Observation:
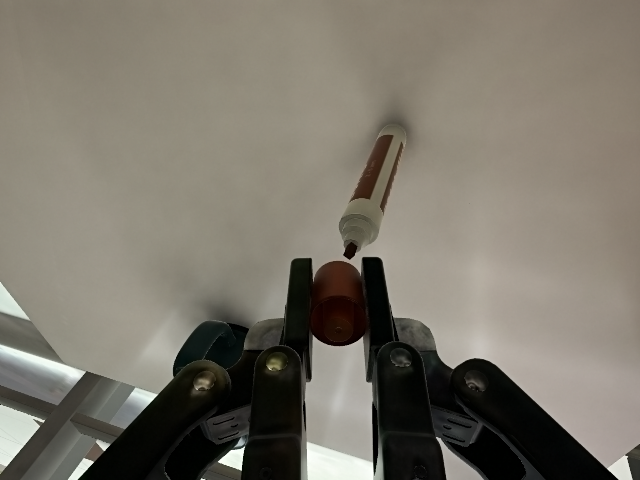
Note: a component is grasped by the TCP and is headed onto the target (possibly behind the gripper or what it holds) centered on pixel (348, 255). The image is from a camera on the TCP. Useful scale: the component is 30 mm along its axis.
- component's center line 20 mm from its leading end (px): (338, 311)
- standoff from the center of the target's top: 15.1 mm
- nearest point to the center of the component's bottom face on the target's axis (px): (338, 282)
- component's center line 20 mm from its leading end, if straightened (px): (322, 322)
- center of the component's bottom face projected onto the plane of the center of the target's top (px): (347, 255)
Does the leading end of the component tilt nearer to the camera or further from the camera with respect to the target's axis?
further
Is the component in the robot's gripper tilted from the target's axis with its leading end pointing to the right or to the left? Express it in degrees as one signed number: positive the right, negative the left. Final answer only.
-10.4
